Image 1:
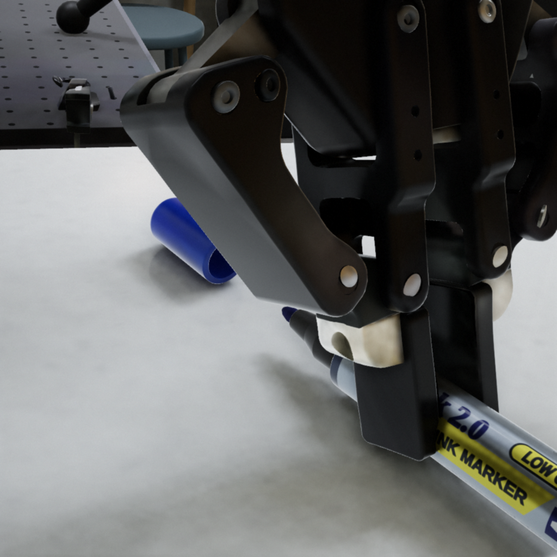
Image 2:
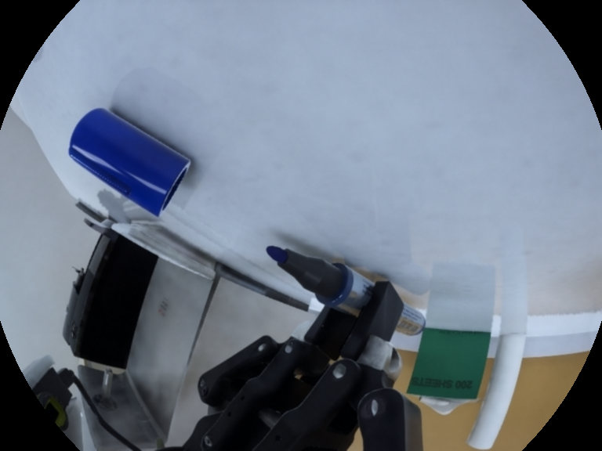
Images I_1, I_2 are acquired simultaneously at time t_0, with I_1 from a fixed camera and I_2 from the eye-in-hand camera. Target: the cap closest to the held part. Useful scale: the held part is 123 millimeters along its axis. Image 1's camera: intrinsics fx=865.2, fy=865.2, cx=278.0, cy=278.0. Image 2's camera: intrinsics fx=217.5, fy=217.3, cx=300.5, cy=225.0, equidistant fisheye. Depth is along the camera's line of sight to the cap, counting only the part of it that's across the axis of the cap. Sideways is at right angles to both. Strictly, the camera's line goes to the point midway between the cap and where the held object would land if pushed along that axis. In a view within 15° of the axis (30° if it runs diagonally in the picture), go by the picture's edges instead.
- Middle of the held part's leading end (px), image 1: (283, 308)
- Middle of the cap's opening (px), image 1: (225, 259)
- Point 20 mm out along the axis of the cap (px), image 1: (263, 287)
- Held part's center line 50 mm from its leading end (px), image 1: (403, 393)
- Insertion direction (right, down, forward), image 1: [-0.62, -0.44, 0.64]
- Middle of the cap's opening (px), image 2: (174, 188)
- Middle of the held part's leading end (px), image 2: (266, 247)
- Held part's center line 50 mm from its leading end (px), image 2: (357, 296)
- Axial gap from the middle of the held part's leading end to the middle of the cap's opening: 33.9 mm
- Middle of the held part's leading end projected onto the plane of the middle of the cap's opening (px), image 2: (172, 195)
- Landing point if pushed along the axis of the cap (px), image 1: (217, 259)

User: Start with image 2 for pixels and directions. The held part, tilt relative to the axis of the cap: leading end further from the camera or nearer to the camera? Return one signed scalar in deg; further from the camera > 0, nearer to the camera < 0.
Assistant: 0

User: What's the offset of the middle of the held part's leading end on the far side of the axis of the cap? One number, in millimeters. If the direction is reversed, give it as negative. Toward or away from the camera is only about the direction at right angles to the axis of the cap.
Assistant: 3.0

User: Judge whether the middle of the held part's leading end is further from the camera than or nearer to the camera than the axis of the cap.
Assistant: Further

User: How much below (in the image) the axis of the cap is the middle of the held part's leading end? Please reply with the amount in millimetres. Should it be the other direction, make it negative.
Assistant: 1.9

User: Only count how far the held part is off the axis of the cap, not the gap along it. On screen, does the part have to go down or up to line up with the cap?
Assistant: Up

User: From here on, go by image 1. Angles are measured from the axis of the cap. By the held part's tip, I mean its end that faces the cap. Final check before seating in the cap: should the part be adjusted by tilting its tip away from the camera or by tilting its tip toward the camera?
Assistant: It should be adjusted by tilting its tip 2° toward the camera.
